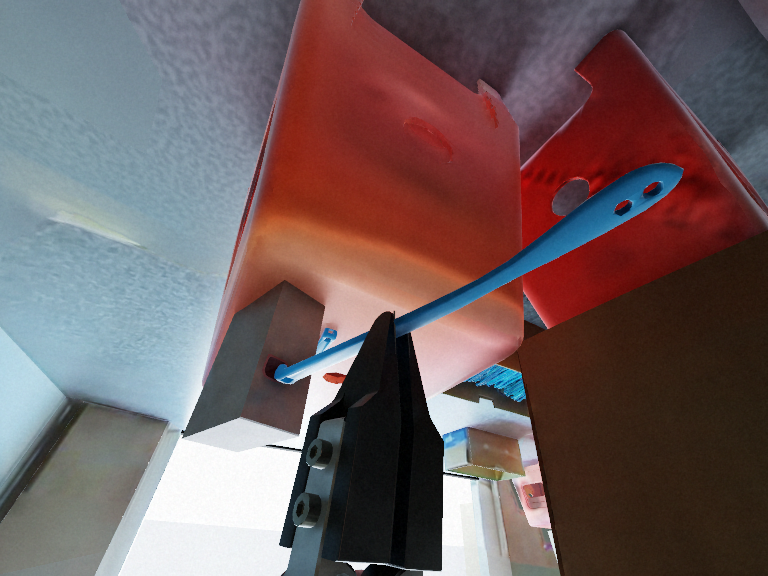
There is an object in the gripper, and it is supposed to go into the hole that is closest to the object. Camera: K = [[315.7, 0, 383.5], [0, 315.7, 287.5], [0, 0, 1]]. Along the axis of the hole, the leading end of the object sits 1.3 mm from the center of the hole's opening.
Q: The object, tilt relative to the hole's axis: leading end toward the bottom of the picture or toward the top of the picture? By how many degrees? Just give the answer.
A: down, 3°
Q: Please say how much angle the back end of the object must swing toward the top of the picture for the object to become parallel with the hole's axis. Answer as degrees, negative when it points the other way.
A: -3
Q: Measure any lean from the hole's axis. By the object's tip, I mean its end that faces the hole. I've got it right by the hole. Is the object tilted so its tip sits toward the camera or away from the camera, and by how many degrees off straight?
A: Tip away from the camera, 2°
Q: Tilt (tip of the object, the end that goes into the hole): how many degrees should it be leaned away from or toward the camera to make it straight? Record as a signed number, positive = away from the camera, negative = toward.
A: -2°
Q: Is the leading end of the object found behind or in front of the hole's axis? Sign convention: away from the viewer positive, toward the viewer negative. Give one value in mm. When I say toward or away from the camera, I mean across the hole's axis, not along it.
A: +0.7
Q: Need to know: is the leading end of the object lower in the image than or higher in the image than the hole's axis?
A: lower
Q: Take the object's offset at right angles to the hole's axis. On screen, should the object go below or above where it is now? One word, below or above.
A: above
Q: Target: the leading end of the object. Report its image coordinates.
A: (282, 376)
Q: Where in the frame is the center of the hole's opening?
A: (275, 369)
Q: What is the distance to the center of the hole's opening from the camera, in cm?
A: 15.1 cm
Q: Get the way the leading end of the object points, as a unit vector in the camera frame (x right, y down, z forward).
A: [-0.72, 0.44, 0.54]
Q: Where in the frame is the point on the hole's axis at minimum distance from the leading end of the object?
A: (277, 368)
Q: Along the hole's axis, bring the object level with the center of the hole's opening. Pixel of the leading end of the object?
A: (280, 377)
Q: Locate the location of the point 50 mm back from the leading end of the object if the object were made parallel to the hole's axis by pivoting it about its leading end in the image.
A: (365, 340)
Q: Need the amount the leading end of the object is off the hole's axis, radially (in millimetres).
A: 4.3 mm
